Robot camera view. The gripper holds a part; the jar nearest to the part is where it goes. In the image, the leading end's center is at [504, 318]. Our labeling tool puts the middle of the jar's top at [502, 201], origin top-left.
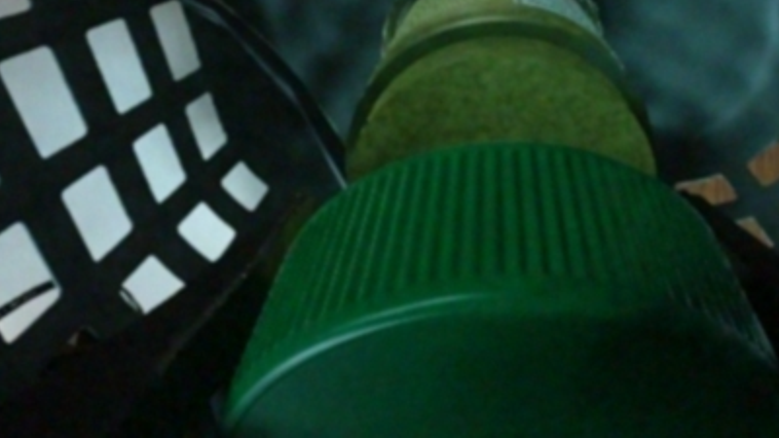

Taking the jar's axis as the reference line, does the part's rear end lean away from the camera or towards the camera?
Away
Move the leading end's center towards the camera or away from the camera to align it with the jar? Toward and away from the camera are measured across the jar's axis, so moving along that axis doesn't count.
Towards
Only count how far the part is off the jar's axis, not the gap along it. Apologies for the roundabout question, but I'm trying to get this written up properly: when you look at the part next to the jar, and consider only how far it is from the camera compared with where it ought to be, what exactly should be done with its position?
Move it closer to the camera
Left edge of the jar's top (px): [345, 206]
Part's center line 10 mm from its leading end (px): [507, 393]
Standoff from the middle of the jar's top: 21 mm
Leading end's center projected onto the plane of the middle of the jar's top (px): [502, 221]
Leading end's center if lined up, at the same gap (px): [505, 295]
